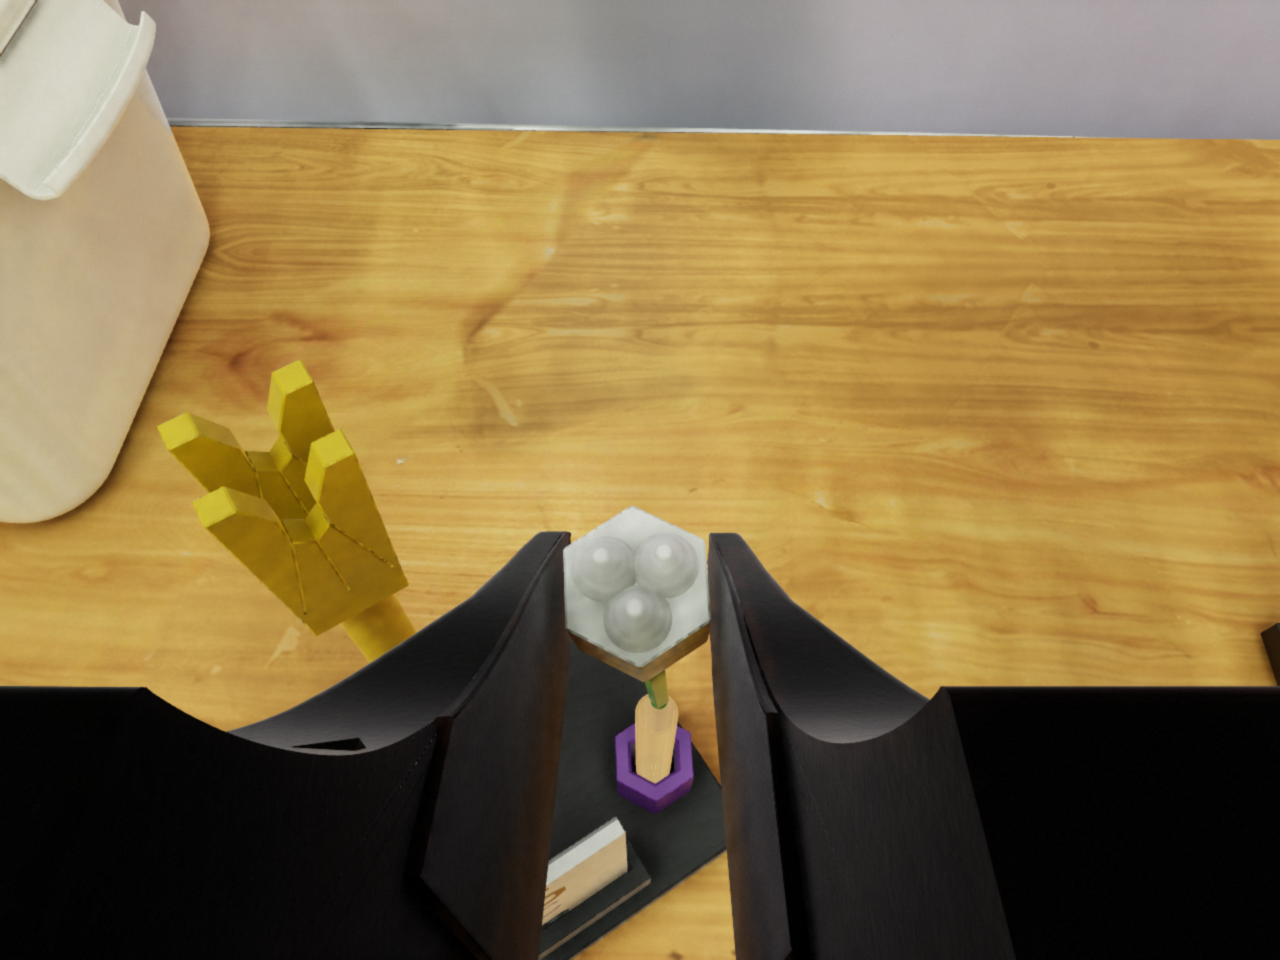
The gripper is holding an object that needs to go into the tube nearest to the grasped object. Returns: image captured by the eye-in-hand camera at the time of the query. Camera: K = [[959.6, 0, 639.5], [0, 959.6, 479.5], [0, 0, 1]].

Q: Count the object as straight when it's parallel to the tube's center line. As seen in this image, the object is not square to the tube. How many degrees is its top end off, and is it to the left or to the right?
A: 2 degrees, to the left
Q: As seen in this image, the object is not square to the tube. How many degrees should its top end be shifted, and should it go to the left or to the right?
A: 2 degrees, to the right
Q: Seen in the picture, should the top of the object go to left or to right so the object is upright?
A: right
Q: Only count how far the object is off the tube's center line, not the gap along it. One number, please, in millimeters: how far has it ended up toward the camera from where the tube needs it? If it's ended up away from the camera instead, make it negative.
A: +2.5 mm
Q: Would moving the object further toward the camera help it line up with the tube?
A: No
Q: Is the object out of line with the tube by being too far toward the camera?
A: Yes
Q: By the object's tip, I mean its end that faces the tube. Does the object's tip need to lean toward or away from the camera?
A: It needs to lean toward the camera.
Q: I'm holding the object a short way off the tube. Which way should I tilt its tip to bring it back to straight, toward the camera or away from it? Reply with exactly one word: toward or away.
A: toward
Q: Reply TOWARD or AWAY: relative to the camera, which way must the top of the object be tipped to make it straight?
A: AWAY
